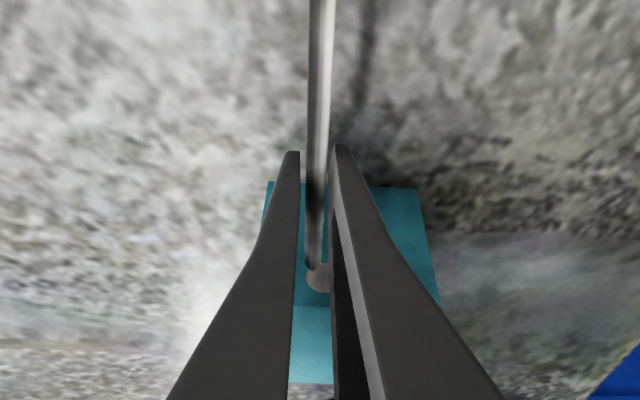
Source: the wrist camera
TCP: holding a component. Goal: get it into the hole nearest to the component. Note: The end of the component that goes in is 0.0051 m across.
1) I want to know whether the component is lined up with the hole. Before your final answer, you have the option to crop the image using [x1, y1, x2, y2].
[270, 200, 410, 340]
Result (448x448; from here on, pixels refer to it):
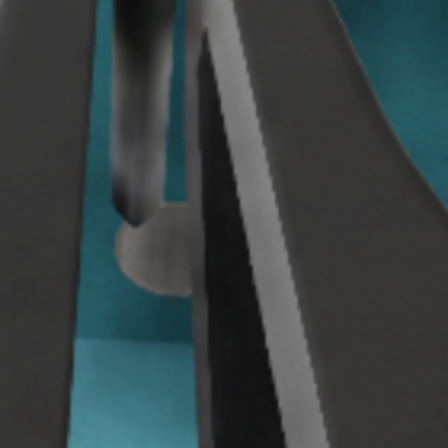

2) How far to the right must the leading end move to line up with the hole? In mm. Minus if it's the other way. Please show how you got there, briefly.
Leading end at (135, 224), hole at (174, 247)
Gap along the axis ≈ 5.2 mm
Pushed straight in, it lands at (133, 257)
Its miss has a component of 39.6 px to the left
Scale that way ≈ 10.01 px/mm
Offset = 39.6 / 10.01 = 4.0 mm
Final answer: 4.0

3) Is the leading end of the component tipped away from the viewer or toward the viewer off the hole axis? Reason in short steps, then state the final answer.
If it were straight, the component would be seen about 40° from end-on
It's seen about 32° from end-on
Its rear end leans 40 - 32 = 8° toward the viewer, so its leading end points away from the viewer
Final answer: Away

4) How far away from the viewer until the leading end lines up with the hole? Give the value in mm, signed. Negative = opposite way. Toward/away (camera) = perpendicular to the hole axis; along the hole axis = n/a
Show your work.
Leading end at (135, 224), hole at (174, 247)
Gap along the axis ≈ 5.2 mm
Pushed straight in, it lands at (133, 257)
Its miss has a component of 13.0 px toward the viewer
Scale that way ≈ 7.94 px/mm
Offset = 13.0 / 7.94 = 1.6 mm
Final answer: 1.6
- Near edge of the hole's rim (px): (171, 290)
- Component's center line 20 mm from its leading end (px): (140, 99)
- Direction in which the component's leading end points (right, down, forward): [-0.03, 0.66, 0.75]
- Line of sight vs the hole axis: 39°
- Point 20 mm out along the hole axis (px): (185, 108)
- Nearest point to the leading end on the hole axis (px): (177, 213)
